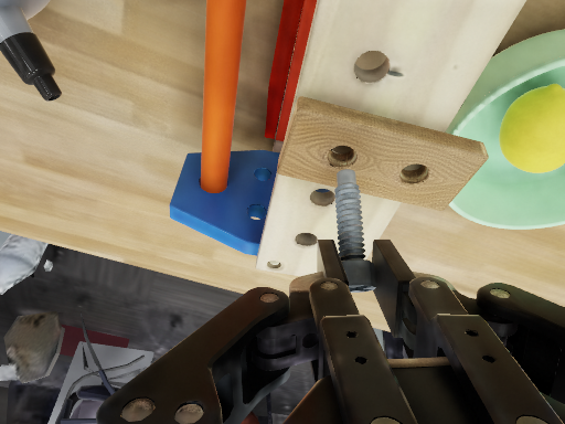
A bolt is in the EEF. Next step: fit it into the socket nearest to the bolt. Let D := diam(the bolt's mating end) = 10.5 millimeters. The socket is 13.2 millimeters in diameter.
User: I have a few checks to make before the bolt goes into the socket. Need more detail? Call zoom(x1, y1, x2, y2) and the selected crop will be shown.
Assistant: zoom(260, 90, 420, 250)
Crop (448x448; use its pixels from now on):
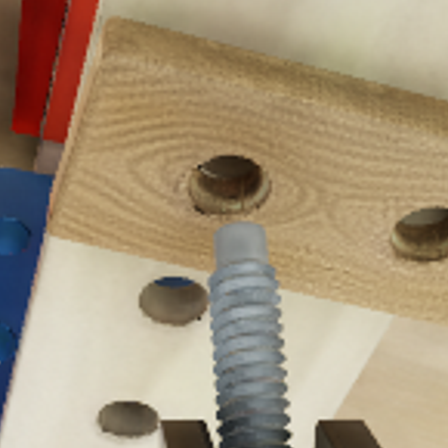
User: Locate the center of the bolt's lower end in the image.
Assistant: x=239, y=231
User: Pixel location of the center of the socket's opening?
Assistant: x=227, y=188
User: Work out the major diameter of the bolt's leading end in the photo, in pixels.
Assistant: 53
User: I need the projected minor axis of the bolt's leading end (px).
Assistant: 23
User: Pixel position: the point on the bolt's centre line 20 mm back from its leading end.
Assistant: x=248, y=349
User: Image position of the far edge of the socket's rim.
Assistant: x=228, y=217
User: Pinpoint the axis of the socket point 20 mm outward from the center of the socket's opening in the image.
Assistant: x=229, y=276
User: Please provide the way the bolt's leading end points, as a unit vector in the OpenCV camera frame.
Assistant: [-0.01, -0.94, 0.35]
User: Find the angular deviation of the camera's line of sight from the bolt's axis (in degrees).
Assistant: 64
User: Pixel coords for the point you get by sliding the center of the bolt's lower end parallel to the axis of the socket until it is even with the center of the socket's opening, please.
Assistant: x=238, y=193
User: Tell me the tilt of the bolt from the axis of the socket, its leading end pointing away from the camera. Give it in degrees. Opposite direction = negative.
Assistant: -20
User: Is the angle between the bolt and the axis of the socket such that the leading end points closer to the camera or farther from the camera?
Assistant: closer
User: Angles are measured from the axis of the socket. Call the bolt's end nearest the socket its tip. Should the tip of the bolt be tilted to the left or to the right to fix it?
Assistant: The tip should be tilted to the right.
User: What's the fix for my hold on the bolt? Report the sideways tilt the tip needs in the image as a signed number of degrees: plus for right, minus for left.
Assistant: 2°
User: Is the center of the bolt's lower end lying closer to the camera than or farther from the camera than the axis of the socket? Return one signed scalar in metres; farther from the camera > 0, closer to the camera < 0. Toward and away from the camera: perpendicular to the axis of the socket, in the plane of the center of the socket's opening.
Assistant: 0.0013
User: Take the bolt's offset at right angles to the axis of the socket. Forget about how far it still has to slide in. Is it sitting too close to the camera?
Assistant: No
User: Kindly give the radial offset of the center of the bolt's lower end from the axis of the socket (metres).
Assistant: 0.0021
